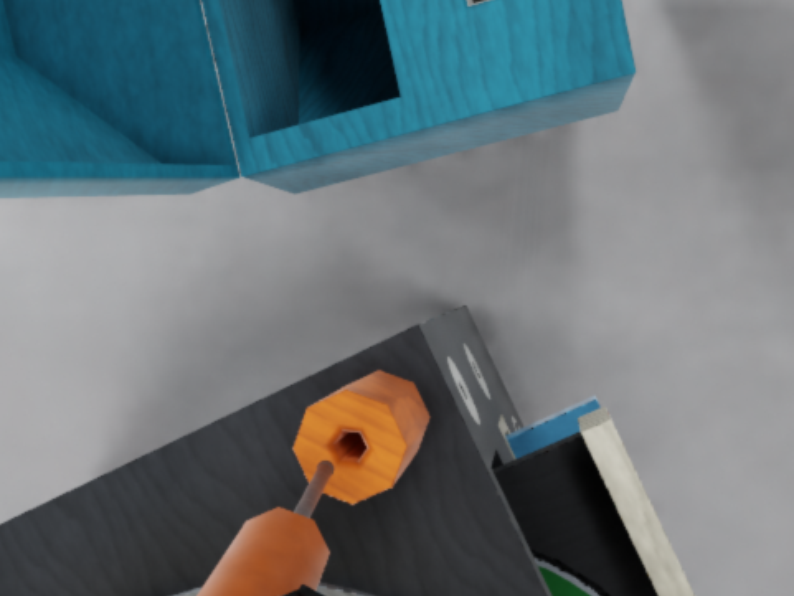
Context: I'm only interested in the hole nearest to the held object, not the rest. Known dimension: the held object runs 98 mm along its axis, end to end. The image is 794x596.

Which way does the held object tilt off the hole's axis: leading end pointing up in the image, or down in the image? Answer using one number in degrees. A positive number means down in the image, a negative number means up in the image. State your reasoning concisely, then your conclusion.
Leading end at (326, 466)
50 mm back along its center line: (281, 555)
If it were straight, that would be at (261, 524)
The difference has a component of 30.3 px down in the image
At about 6.27 px/mm, that's 30.3 / 6.27 = 4.8 mm
Its back end leans asin(4.8 / 50) = 6° that way, so its leading end points up in the image
So: -6

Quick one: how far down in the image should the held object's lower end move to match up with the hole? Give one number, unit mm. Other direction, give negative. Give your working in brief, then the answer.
Leading end at (326, 466), hole at (348, 447)
Gap along the axis ≈ 2.7 mm
Pushed straight in, it lands at (329, 464)
Its miss has a component of 17.6 px down in the image
Scale that way ≈ 4.83 px/mm
Offset = 17.6 / 4.83 = 3.6 mm
So: -3.6

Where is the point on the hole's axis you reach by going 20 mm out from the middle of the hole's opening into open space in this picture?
(329, 464)

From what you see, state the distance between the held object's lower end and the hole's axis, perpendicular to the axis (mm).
5.5 mm
